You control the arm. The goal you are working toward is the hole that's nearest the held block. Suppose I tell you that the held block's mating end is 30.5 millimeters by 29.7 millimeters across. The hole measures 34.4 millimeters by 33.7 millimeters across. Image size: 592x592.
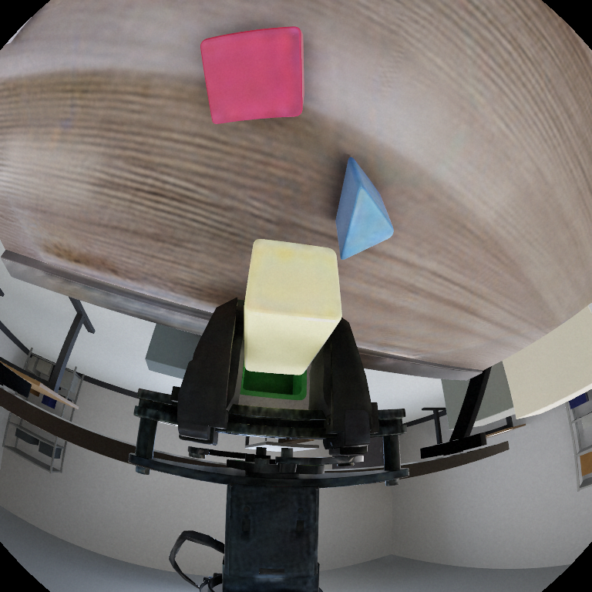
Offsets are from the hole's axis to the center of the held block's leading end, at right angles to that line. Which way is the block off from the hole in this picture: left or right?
left

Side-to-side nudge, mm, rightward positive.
1.6 mm

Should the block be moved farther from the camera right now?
No

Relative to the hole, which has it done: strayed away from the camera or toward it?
away

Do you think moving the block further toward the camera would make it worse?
No

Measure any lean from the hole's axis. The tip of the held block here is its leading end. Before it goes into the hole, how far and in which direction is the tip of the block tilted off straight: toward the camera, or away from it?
4.4° away from the camera

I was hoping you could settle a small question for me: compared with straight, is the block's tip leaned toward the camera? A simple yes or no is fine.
No
